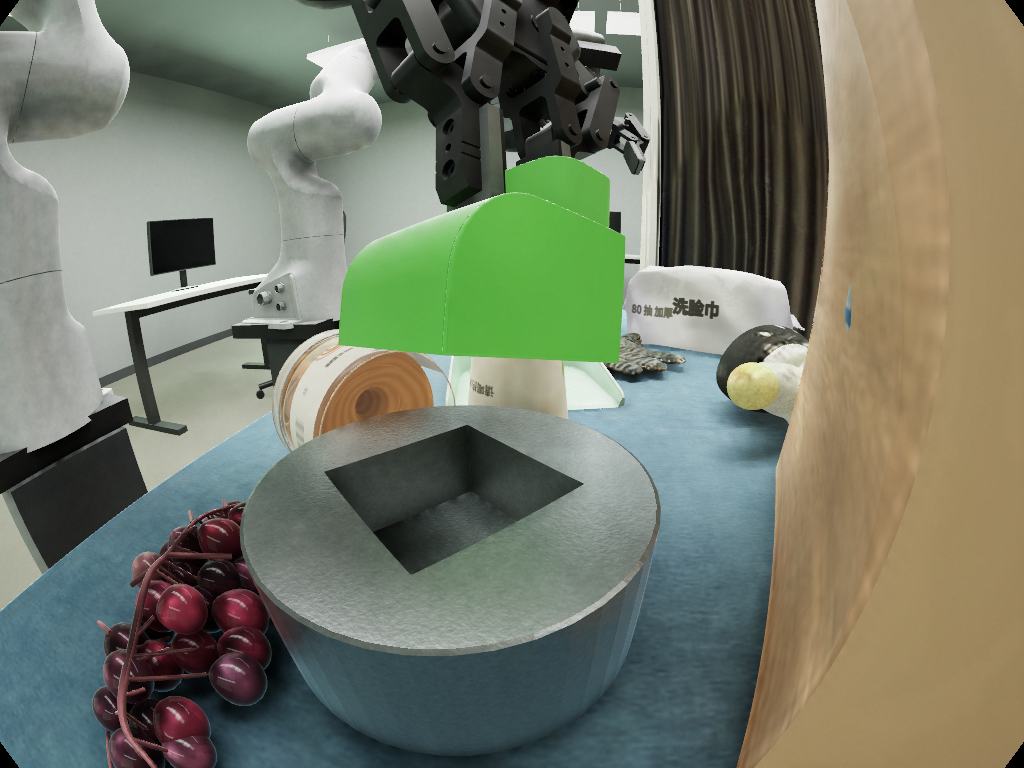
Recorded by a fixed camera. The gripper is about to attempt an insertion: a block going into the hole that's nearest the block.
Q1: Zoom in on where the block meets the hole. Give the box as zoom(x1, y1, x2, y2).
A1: zoom(270, 60, 850, 640)
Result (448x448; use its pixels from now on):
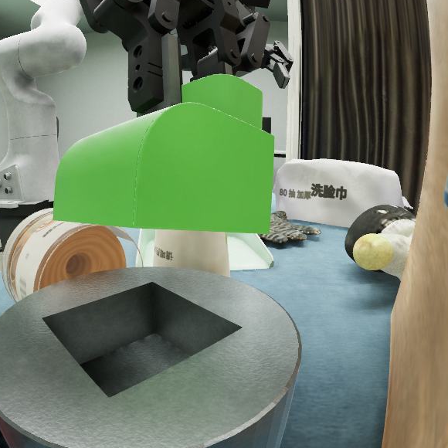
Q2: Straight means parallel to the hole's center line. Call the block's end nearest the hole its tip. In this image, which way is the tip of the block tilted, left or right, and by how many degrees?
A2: Left, 6 degrees
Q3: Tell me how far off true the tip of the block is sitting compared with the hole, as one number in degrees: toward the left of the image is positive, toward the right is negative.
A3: 6°
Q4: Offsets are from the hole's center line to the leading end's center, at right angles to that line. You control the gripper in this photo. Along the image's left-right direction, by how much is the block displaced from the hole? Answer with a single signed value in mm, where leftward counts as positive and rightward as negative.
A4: -10.6 mm
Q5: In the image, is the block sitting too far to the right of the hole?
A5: Yes
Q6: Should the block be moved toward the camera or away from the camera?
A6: toward the camera
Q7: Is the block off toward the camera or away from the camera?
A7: away from the camera
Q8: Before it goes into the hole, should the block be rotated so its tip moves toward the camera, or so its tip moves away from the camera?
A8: It should be rotated so its tip moves away from the camera.
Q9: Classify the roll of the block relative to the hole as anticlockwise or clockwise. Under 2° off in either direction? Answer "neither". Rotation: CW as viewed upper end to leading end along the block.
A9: neither
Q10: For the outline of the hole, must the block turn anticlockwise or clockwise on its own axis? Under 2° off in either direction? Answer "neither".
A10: neither
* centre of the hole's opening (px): (135, 324)
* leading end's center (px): (156, 226)
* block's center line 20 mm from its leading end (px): (160, 173)
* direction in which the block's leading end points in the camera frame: [-0.07, 0.99, 0.09]
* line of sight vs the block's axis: 89°
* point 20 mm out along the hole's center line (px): (132, 281)
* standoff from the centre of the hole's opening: 41.0 mm
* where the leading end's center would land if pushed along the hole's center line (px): (160, 320)
